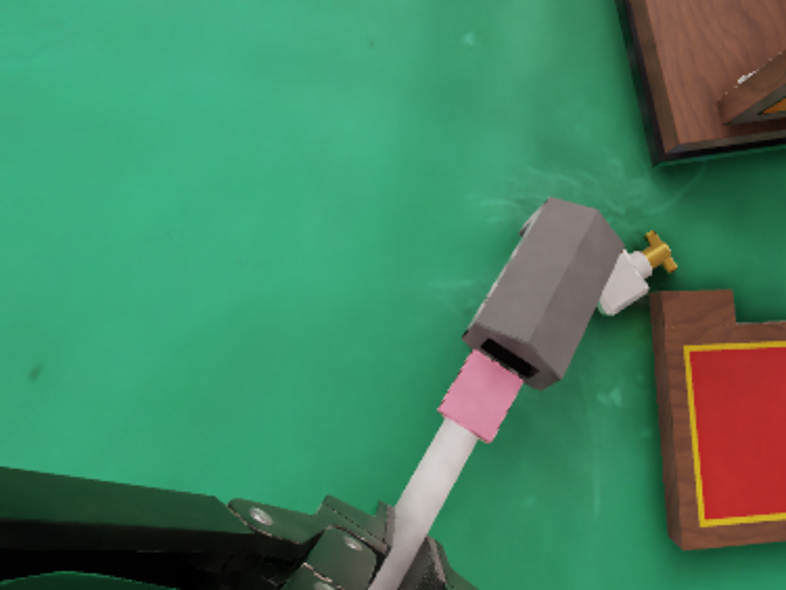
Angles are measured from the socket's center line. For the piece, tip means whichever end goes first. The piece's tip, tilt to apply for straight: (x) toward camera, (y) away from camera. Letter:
y
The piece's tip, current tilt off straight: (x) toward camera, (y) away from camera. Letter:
x
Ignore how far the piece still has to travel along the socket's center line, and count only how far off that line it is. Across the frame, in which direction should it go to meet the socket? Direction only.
right
